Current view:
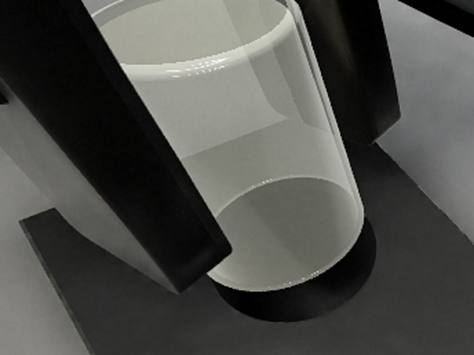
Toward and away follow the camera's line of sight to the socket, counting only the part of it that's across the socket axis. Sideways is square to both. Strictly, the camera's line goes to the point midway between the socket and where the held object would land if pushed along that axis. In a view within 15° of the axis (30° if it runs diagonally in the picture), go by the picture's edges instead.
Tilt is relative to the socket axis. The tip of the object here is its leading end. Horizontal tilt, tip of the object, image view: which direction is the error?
Right
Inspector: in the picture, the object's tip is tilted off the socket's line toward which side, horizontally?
Right
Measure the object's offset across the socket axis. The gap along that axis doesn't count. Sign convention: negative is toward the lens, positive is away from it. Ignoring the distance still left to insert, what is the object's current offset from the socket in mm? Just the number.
1.6
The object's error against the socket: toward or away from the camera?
Away
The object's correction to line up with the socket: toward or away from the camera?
Toward
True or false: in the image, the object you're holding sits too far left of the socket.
True
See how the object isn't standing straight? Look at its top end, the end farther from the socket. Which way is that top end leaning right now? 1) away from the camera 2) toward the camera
1
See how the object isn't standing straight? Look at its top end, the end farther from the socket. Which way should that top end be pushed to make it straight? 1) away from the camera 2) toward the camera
2
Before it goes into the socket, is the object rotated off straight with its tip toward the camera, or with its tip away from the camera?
It's rotated with its tip toward the camera.
